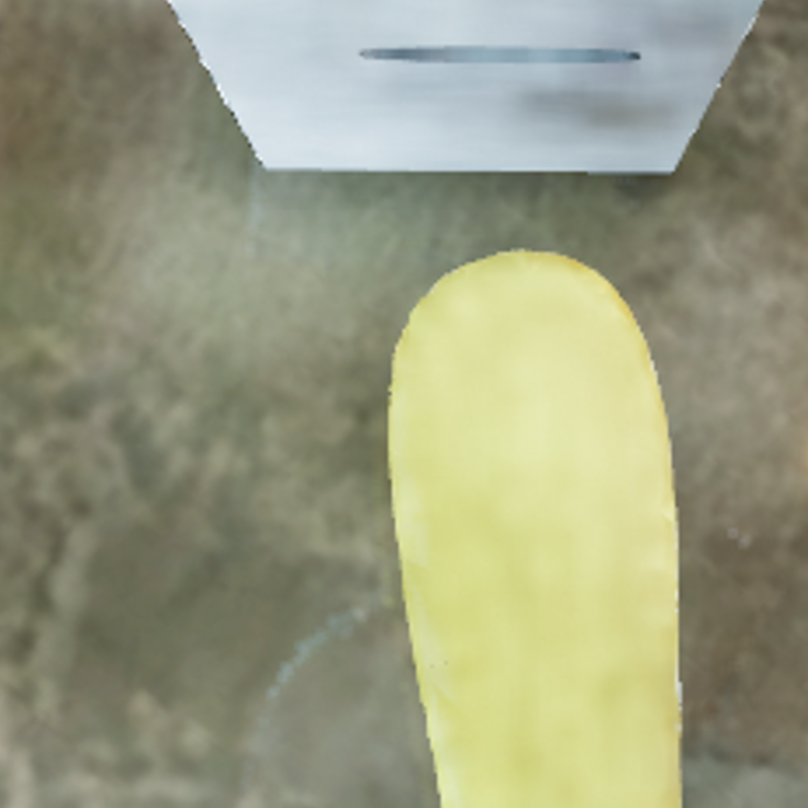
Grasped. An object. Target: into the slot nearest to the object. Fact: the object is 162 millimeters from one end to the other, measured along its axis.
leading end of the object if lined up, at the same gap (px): x=498, y=251
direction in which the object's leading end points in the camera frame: [-0.12, -0.98, 0.13]
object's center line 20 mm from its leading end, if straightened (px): x=505, y=502
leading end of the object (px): x=507, y=251

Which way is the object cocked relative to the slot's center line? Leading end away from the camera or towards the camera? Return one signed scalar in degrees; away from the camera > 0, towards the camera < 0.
-1

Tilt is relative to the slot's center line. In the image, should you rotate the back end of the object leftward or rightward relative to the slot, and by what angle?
Leftward, 8°

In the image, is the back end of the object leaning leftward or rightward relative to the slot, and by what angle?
Rightward, 8°
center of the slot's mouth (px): x=500, y=55
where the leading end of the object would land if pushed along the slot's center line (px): x=508, y=55
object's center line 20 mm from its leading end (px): x=538, y=500

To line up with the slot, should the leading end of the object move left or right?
left

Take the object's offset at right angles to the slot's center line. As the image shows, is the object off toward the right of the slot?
Yes
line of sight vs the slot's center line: 77°
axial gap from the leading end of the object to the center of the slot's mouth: 16.2 mm
